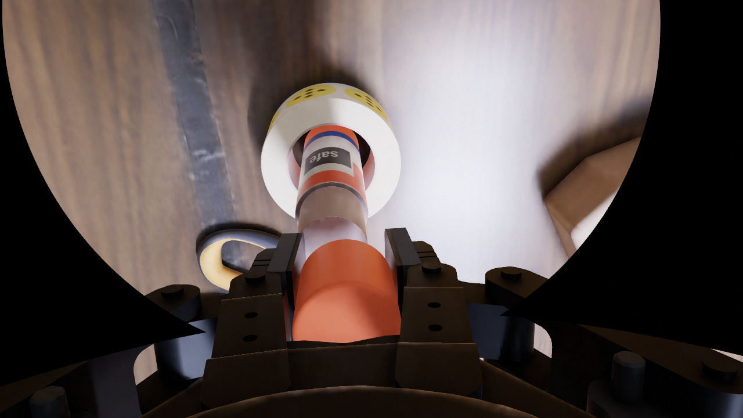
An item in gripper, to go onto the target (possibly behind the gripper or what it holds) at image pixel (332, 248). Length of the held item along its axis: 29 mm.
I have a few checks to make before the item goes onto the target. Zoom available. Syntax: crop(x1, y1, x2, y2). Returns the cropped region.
crop(230, 170, 470, 410)
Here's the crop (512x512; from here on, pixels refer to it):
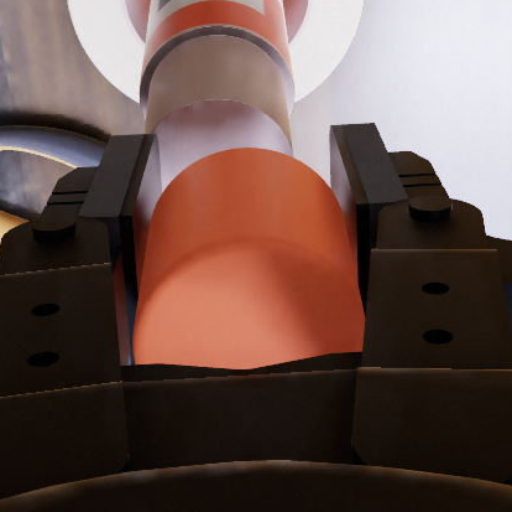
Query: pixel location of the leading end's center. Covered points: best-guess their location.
(247, 239)
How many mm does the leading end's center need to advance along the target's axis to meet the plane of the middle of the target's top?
23.0 mm
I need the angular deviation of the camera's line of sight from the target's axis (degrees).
30.8
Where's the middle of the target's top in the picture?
(217, 167)
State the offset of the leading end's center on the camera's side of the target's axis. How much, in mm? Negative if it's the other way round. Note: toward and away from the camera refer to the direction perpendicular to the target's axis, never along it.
2.1
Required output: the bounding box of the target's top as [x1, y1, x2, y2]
[140, 98, 294, 232]
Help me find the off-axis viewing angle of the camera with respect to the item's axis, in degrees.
25.0
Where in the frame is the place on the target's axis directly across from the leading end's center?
(218, 253)
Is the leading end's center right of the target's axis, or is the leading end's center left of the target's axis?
Right
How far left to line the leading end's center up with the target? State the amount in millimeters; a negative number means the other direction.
4.1
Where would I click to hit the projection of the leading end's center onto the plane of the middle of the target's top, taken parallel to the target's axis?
(243, 155)
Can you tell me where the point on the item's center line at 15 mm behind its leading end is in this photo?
(249, 291)
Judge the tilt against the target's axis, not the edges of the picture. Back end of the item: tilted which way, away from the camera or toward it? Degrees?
Toward the camera, 9.5°
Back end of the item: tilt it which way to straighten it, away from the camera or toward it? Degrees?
Away from the camera, 9.5°
